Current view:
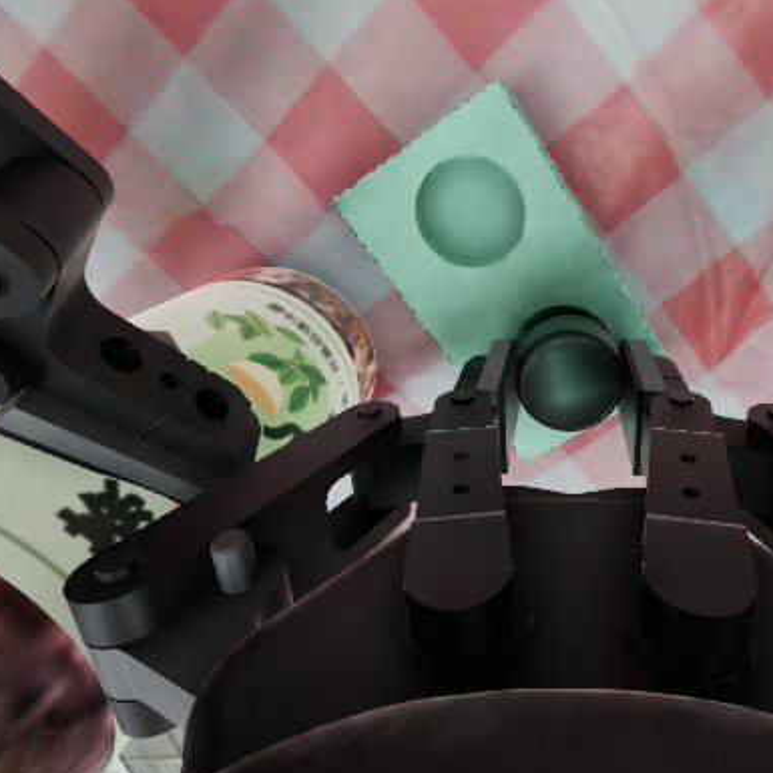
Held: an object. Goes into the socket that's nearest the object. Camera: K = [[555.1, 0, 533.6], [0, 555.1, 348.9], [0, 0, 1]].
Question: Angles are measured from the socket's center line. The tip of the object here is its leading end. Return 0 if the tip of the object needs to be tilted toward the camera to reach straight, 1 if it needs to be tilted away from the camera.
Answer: 0
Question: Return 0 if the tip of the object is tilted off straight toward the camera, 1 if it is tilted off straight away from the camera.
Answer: 1
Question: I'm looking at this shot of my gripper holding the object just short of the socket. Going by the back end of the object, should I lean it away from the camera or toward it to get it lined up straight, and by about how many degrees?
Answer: Away from the camera, 5.0°
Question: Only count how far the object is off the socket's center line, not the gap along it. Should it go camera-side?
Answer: Yes.
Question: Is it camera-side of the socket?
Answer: No.
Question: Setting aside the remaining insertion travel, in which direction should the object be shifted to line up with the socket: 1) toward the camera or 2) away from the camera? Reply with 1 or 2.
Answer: 1
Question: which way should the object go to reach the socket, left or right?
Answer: left
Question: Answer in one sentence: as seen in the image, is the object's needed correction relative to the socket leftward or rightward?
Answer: Its needed correction is leftward.
